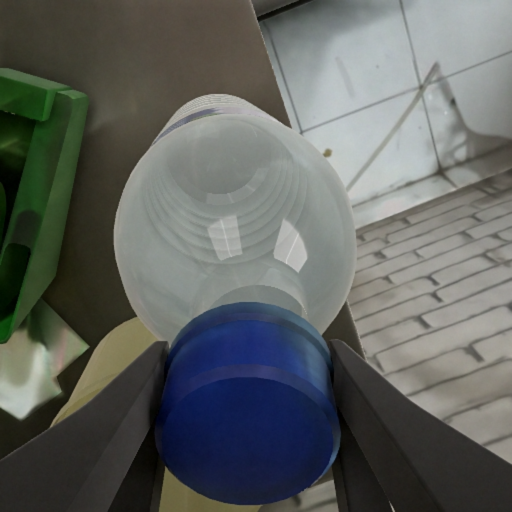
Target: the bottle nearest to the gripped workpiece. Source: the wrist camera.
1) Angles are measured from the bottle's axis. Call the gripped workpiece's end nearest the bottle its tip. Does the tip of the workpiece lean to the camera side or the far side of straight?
It leans to the camera side, by 5°.
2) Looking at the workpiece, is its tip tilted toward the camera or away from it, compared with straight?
toward
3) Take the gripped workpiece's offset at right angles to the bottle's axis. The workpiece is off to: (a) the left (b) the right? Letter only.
a
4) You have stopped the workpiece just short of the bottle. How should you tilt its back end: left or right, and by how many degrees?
Right, 7°
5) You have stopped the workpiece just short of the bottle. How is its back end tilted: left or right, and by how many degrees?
Left, 7°
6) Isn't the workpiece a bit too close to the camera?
No
